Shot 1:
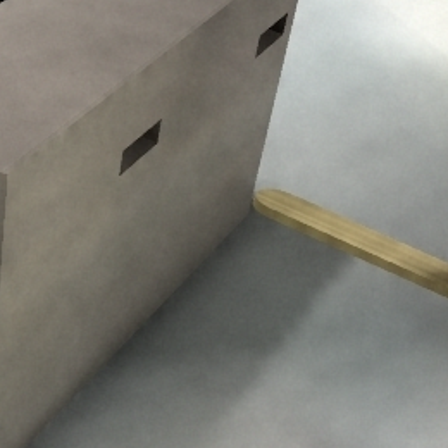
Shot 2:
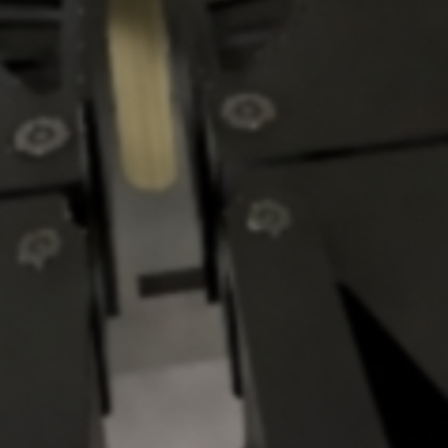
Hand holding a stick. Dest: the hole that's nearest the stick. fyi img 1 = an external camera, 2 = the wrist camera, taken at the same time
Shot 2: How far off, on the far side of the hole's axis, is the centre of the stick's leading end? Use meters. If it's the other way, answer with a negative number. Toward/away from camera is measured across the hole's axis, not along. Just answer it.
+0.0004
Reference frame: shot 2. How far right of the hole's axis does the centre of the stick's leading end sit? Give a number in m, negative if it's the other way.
-0.0016
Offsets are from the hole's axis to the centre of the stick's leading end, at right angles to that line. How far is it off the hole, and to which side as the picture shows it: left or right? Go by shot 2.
1.6 mm to the left
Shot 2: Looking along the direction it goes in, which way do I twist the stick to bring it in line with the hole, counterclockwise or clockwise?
Twist it 14° counterclockwise.
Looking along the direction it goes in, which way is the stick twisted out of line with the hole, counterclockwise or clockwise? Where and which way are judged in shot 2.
It's twisted 14° clockwise out of line.
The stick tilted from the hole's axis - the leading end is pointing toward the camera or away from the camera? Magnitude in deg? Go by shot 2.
away, 1°
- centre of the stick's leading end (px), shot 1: (257, 195)
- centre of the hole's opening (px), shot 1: (140, 147)
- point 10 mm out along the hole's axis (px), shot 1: (191, 170)
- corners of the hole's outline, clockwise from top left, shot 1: (122, 151), (161, 118), (157, 143), (119, 176)
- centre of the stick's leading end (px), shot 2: (152, 186)
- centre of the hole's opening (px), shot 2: (171, 282)
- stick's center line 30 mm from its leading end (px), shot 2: (138, 42)
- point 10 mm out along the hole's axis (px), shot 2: (167, 239)
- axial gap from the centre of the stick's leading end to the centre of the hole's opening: 0.0217 m
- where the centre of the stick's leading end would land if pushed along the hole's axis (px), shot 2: (163, 281)
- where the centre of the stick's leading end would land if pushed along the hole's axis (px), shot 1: (145, 145)
